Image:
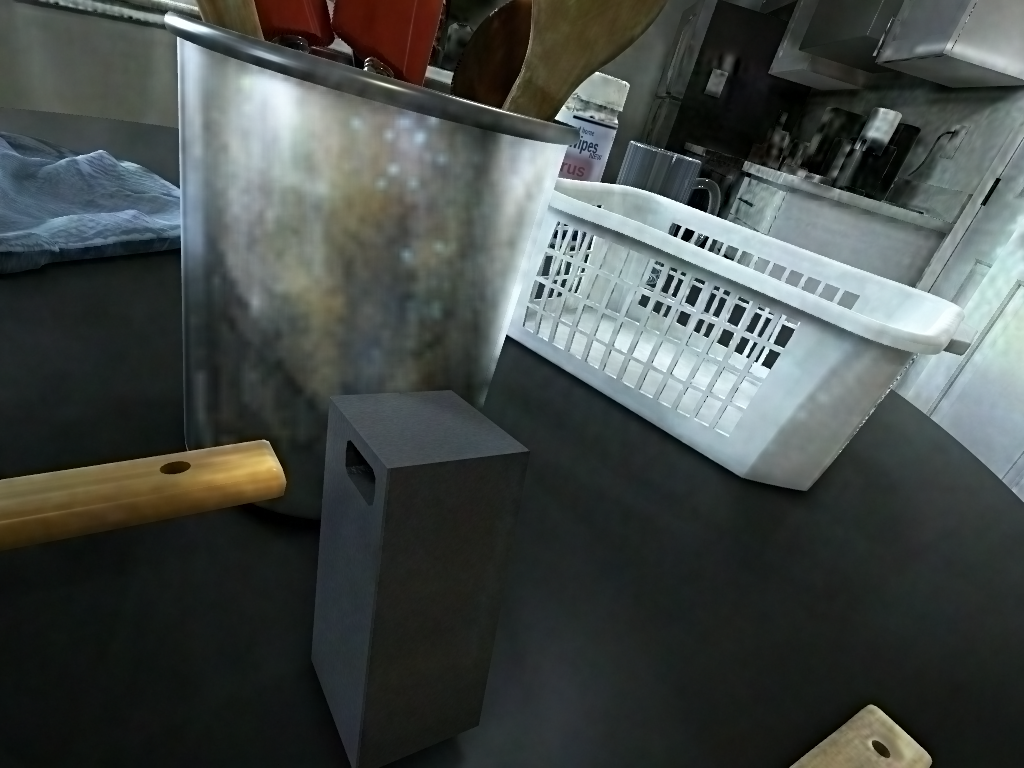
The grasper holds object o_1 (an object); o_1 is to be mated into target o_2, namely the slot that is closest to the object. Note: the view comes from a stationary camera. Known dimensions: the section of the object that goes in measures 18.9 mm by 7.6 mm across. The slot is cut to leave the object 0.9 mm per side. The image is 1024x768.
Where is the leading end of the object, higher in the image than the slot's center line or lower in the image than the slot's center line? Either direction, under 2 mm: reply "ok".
Higher
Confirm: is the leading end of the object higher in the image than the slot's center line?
Yes
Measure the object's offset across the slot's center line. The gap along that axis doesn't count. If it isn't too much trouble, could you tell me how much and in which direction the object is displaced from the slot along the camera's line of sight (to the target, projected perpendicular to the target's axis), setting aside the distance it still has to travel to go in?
6.2 mm away from the camera
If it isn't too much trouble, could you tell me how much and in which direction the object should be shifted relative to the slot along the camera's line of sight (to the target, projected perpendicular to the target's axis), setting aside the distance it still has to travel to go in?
6.2 mm toward the camera
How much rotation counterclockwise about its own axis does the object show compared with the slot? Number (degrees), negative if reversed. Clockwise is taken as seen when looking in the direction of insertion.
1
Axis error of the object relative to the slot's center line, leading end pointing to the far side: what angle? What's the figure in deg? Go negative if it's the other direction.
-2
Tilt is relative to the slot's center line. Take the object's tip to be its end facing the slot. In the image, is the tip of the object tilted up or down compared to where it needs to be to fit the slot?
up
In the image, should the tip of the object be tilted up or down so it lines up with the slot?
down
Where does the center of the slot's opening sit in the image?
(359, 472)
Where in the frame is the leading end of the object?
(278, 465)
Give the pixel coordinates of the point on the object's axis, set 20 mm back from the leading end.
(177, 482)
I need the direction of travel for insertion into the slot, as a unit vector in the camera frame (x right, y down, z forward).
[0.83, -0.04, 0.56]
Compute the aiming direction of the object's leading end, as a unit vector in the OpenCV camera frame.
[0.84, -0.10, 0.54]
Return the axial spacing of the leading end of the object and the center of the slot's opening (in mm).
16.4 mm
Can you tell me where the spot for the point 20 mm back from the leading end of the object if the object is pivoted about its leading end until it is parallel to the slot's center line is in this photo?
(177, 476)
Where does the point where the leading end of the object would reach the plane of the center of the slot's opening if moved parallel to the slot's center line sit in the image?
(349, 458)
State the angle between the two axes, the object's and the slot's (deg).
4°
